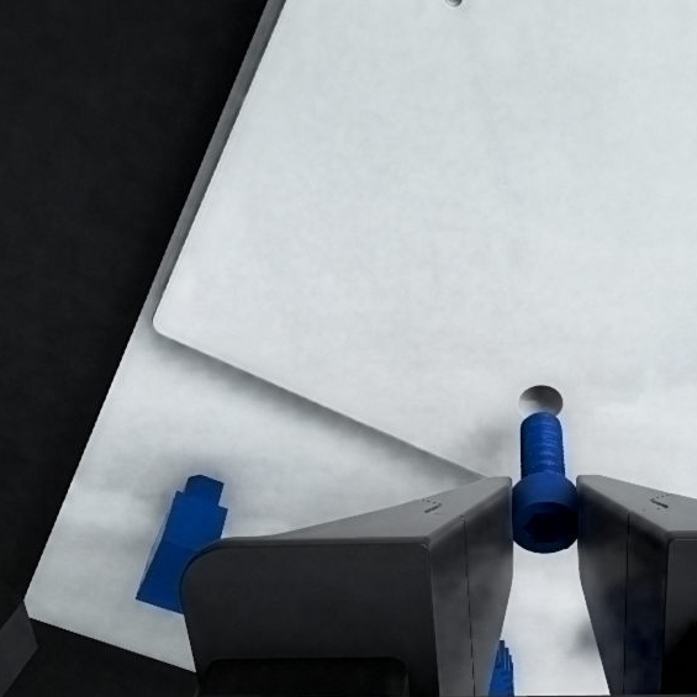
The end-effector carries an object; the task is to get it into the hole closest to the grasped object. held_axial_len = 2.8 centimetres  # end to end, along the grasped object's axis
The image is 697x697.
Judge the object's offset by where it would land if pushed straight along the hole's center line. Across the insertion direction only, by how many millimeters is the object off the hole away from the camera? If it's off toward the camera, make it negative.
-4 mm
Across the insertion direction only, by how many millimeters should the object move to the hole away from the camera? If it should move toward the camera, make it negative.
+4 mm
